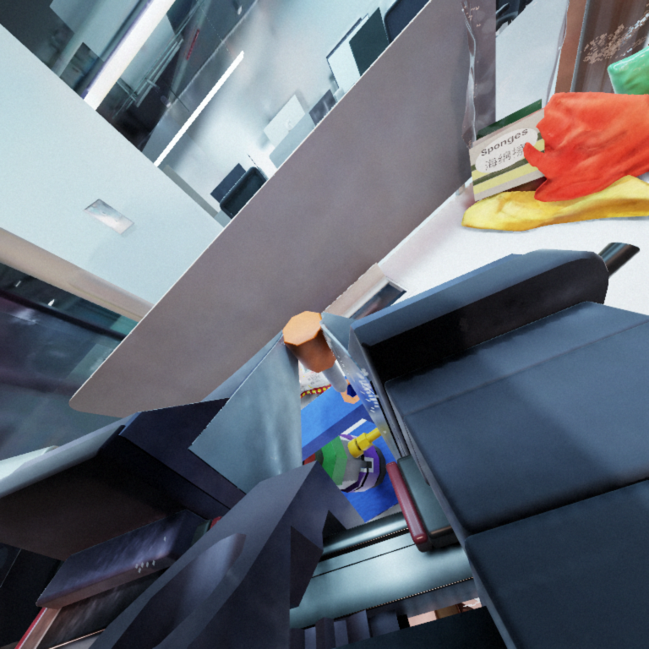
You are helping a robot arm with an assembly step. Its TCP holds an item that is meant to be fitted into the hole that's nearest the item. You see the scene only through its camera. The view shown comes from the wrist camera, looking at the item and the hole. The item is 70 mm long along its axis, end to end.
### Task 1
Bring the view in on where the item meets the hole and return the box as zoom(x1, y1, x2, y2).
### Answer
zoom(280, 360, 380, 460)
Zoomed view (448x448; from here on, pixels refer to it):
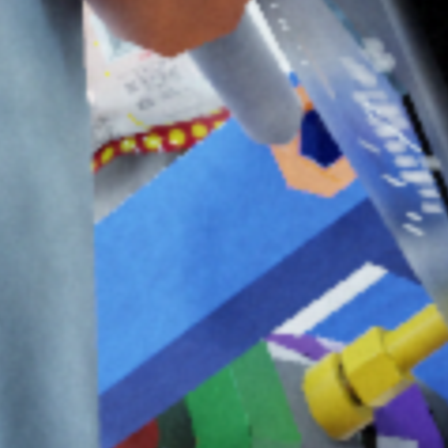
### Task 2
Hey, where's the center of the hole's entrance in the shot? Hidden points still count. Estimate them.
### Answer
[323, 131]
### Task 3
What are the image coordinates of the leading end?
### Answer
[280, 126]
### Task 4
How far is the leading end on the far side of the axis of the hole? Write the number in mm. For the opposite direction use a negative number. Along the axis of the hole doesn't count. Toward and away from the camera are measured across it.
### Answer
-9.2
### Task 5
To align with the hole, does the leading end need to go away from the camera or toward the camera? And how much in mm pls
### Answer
Away, 9.2 mm
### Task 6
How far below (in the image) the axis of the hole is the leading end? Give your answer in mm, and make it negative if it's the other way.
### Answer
3.0
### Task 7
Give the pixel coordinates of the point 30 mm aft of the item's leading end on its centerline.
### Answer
[221, 36]
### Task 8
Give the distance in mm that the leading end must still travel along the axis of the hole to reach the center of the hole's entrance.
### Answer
25.3 mm
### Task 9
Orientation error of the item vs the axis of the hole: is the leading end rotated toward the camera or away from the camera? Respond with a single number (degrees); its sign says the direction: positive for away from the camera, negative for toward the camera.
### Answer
11
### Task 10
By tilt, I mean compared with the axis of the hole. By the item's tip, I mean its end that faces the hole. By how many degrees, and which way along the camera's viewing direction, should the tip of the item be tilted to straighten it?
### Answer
11° toward the camera
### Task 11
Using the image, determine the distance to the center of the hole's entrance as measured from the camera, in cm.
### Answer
17.0 cm
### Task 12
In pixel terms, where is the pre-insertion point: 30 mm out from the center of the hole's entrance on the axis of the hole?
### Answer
[234, 76]
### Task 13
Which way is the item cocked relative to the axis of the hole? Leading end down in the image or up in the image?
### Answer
Down
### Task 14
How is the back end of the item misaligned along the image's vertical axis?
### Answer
Tilted up
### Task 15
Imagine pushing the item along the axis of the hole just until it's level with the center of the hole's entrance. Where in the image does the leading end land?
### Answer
[354, 169]
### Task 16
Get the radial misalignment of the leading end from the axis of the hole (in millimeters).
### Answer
9.7 mm
